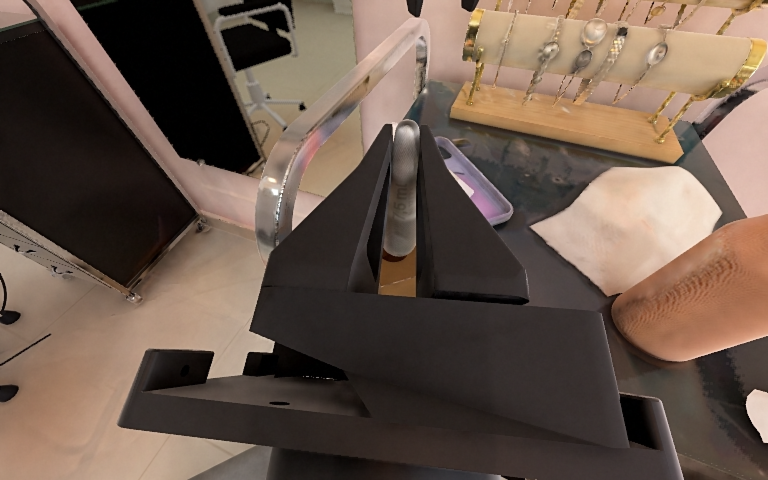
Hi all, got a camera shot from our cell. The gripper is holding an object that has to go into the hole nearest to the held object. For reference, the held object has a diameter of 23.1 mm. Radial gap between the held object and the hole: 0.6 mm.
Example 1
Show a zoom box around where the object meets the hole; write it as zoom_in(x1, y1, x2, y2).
zoom_in(240, 80, 510, 350)
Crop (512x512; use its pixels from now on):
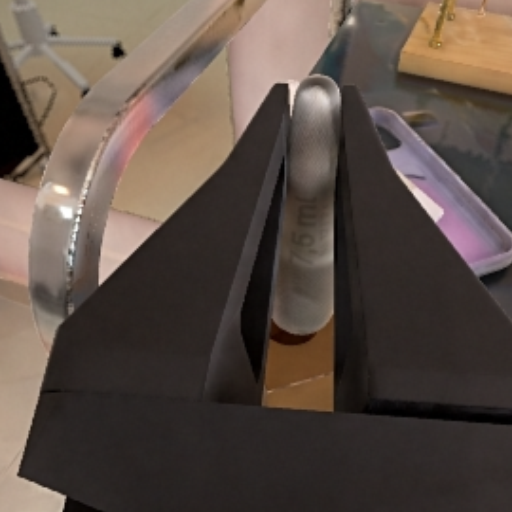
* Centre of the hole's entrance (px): x=290, y=320
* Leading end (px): x=300, y=309
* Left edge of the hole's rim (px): x=260, y=318
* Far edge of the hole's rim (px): x=292, y=296
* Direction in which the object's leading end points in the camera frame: [0.01, 0.50, 0.86]
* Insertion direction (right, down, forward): [0.01, 0.61, 0.79]
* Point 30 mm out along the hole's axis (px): x=292, y=271
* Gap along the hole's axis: 28.4 mm
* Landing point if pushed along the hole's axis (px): x=298, y=353
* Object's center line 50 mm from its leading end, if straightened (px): x=307, y=195

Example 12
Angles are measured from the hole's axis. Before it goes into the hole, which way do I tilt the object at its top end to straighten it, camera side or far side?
Far side

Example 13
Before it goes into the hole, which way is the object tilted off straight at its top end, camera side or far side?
Camera side

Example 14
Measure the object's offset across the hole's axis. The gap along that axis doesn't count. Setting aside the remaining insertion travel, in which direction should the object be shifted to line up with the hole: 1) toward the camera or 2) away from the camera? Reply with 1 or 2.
2
